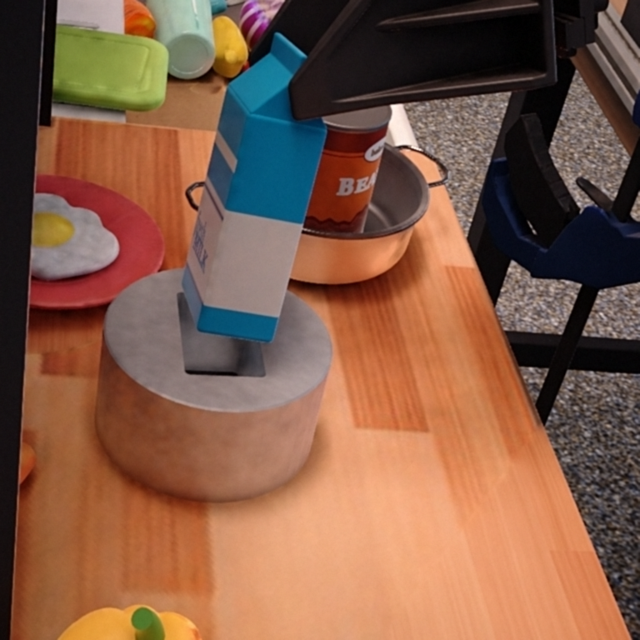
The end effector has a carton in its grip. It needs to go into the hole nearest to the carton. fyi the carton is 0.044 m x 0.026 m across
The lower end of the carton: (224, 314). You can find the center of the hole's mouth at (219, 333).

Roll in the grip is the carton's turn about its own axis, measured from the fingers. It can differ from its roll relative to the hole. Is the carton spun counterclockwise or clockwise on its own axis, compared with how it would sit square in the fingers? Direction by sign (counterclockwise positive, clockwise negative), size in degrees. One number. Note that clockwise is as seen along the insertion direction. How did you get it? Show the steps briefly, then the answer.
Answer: Across its bottom, its midline runs from (187, 308) to (260, 320)
Square in the fingers, that would run from (188, 310) to (260, 318)
So it's rolled about 5° clockwise
=> -5
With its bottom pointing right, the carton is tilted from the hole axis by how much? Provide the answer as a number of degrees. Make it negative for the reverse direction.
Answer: -4
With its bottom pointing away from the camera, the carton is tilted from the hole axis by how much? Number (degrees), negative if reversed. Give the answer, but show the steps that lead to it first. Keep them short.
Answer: If it were straight, the carton would be seen about 53° from end-on
It's seen about 71° from end-on
Its upper end leans 71 - 53 = 18° farther from the camera, so its bottom points closer to the camera
=> -18
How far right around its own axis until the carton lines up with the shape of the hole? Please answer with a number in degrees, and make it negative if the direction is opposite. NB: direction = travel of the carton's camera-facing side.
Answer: -1
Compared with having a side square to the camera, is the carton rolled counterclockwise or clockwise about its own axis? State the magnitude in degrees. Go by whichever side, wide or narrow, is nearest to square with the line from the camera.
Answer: Counterclockwise, 14°
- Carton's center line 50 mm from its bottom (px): (258, 175)
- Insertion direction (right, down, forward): [-0.18, 0.79, 0.59]
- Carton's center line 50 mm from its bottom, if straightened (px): (245, 190)
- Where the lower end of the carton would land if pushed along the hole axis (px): (221, 333)
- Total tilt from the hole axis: 18°
